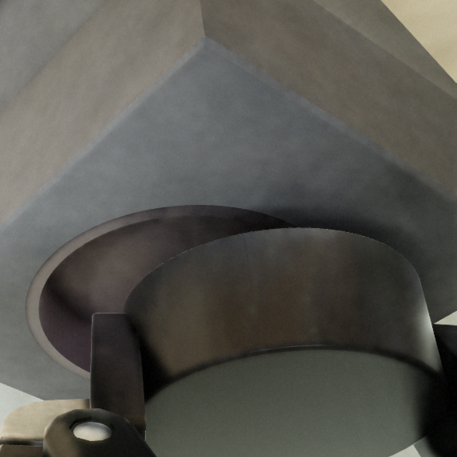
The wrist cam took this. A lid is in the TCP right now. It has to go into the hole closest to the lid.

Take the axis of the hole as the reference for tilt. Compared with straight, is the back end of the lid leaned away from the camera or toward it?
Away from the camera

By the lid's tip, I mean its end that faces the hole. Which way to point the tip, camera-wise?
Away from the camera.

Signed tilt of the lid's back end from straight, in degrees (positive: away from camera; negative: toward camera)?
+5.1°

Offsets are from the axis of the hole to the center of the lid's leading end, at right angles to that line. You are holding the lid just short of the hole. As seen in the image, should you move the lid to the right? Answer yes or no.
No

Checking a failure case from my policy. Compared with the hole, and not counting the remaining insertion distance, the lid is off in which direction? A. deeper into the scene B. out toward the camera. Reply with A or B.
B

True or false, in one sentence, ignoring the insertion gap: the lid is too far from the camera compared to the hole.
False, it is not too far from the camera.
